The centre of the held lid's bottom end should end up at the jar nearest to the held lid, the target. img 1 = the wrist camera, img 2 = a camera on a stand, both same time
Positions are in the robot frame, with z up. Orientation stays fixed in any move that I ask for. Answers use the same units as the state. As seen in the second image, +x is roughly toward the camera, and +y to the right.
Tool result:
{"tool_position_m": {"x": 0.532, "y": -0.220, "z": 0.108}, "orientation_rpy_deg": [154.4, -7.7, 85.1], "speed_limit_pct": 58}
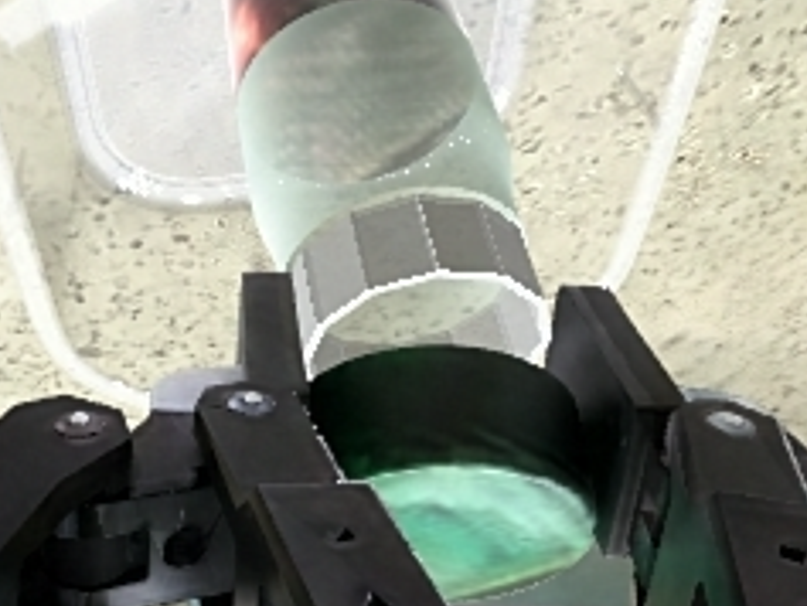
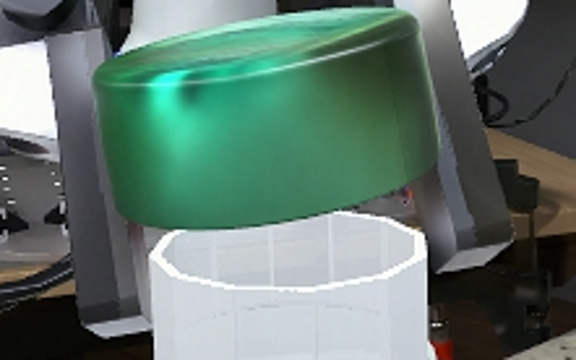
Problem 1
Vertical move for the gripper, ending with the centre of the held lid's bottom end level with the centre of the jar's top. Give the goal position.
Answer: {"x": 0.532, "y": -0.220, "z": 0.098}
